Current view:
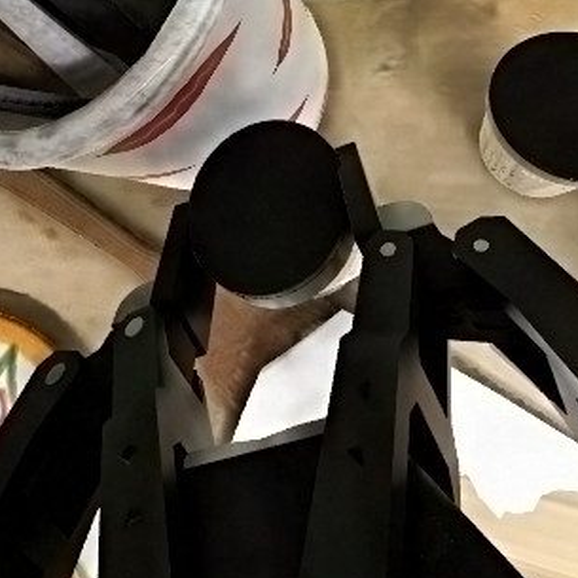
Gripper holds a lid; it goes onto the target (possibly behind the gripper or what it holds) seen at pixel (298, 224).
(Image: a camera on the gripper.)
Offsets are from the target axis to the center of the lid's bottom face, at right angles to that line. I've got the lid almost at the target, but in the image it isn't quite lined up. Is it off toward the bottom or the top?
top
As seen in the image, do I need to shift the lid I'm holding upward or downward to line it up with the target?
downward
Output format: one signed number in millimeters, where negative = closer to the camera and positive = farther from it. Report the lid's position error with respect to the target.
-3.0
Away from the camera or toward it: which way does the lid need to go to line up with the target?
away
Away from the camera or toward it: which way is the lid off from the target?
toward
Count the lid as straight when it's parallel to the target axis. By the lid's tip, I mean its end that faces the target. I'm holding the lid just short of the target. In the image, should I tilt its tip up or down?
Up
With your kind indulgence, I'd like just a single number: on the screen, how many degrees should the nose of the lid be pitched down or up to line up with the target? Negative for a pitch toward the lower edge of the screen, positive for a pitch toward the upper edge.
+17°
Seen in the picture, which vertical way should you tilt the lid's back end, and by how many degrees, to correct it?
Down, 17°
